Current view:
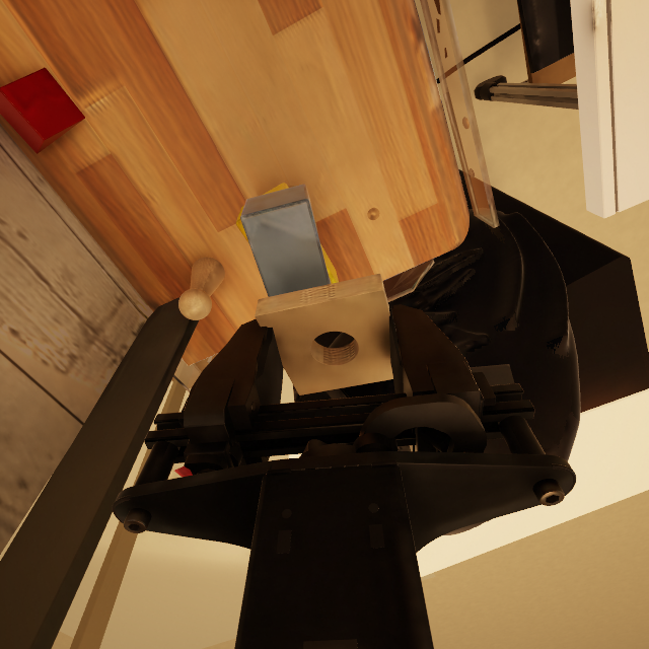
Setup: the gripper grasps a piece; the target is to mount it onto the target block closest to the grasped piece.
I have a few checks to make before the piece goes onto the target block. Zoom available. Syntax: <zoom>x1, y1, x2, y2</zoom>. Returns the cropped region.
<zoom>150, 170, 470, 490</zoom>
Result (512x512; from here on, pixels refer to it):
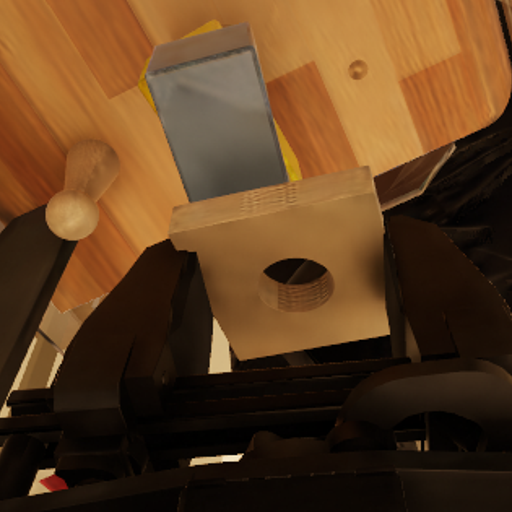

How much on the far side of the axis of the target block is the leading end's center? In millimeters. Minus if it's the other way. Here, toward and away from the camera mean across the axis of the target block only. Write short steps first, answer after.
Leading end at (296, 257), target block at (230, 165)
Gap along the axis ≈ 39.3 mm
Pushed straight on, it lands at (282, 183)
Its miss has a component of 23.3 px to the far side
Scale that way ≈ 3.25 px/mm
Offset = 23.3 / 3.25 = 7.2 mm
Answer: 7.2

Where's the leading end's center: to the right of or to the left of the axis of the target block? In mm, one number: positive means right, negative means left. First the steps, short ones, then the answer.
Leading end at (296, 257), target block at (230, 165)
Gap along the axis ≈ 39.3 mm
Pushed straight on, it lands at (282, 183)
Its miss has a component of 49.5 px right
Scale that way ≈ 3.57 px/mm
Offset = 49.5 / 3.57 = 13.9 mm
Answer: 13.9

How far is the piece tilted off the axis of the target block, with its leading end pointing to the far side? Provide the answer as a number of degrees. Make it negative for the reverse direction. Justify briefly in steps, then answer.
If it were straight, the piece would be seen about 33° from end-on
It's seen about 42° from end-on
Its back end leans 42 - 33 = 9° to the far side, so its leading end points to the near side
Answer: -9

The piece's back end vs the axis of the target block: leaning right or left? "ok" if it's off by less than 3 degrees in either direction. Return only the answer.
Left

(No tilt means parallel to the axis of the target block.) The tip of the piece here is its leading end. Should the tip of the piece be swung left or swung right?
It should be swung left.

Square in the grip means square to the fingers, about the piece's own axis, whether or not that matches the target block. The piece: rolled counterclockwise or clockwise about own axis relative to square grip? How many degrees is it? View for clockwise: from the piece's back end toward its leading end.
10 degrees counterclockwise

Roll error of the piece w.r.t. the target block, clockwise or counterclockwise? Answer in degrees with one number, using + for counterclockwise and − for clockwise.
4

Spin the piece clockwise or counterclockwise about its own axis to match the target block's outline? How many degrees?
4 degrees clockwise

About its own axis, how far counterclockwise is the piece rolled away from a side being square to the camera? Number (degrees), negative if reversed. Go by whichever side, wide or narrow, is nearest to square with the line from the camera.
15

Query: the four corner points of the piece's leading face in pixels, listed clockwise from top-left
(173, 207), (367, 158), (405, 302), (241, 335)

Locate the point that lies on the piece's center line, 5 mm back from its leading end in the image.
(297, 272)

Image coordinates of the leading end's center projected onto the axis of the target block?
(233, 238)
